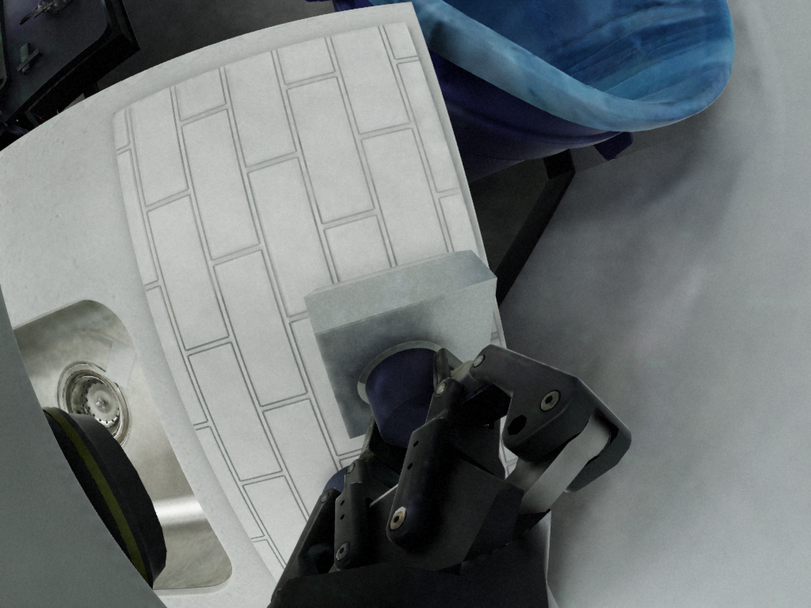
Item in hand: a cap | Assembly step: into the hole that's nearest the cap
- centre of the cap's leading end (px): (406, 378)
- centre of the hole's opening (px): (403, 376)
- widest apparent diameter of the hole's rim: 96 px
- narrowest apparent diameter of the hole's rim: 57 px
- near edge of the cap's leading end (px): (393, 352)
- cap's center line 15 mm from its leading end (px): (416, 401)
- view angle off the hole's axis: 53.4°
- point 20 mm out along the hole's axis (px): (418, 406)
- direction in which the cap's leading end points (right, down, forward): [-0.32, -0.58, 0.75]
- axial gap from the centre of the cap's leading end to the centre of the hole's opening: 1.3 mm
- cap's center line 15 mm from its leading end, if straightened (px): (417, 401)
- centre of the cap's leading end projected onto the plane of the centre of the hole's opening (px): (405, 376)
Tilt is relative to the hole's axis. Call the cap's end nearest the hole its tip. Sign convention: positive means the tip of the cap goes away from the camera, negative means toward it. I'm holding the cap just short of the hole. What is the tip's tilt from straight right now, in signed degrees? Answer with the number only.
2.8
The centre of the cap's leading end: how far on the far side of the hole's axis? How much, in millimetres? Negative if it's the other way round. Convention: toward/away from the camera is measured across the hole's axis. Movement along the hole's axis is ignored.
1.1
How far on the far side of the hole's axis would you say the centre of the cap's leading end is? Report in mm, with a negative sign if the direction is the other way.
1.1
